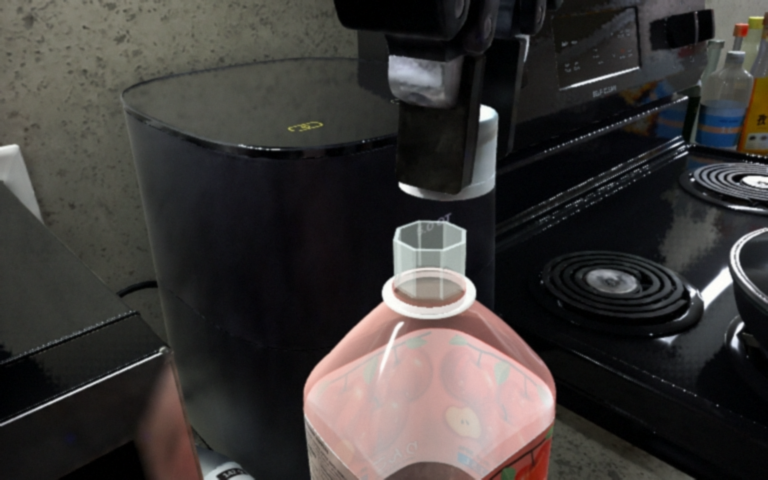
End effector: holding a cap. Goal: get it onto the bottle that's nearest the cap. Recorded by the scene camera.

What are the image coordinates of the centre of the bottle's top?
(430, 235)
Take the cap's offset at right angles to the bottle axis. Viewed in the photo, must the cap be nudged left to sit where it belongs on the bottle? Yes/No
Yes
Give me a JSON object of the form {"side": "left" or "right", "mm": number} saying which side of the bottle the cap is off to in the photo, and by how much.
{"side": "right", "mm": 5}
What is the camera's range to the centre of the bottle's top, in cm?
18.7 cm
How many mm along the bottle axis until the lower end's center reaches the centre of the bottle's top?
17 mm
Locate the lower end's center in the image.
(446, 183)
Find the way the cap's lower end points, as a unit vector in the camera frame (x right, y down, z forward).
[0.02, 0.90, 0.44]
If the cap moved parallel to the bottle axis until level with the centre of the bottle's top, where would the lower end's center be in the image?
(445, 232)
